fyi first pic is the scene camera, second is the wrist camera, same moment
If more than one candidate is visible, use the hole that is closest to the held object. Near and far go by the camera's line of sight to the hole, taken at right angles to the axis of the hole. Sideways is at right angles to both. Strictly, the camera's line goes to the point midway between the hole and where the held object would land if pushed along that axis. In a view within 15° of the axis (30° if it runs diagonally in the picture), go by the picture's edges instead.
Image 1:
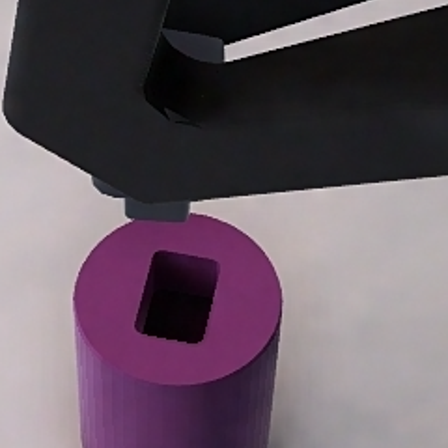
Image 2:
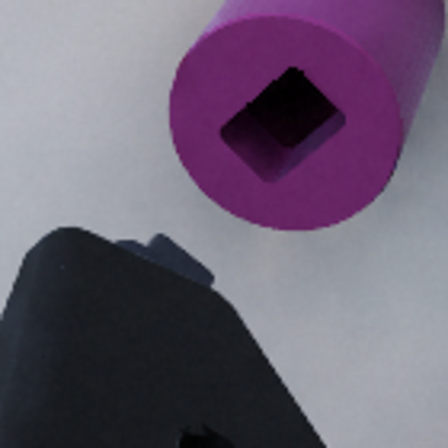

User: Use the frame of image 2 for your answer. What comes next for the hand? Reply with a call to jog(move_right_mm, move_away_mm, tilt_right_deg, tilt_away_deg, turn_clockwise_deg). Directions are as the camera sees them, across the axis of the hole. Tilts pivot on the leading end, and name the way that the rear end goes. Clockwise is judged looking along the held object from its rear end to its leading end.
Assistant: jog(2.1, -3.6, 0, 1, 7)
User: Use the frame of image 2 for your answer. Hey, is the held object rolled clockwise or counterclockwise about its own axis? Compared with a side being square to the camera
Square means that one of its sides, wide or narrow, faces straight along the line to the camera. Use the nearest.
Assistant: Clockwise
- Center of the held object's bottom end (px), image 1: [160, 180]
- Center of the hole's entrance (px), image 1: [177, 296]
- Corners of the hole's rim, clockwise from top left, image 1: [154, 248], [222, 261], [201, 345], [132, 332]
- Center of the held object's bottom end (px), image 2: [155, 290]
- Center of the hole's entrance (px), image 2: [281, 127]
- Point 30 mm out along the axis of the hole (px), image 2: [177, 313]
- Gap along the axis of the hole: 24 mm
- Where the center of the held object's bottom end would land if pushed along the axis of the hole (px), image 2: [241, 147]
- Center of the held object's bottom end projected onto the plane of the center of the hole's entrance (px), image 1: [159, 329]
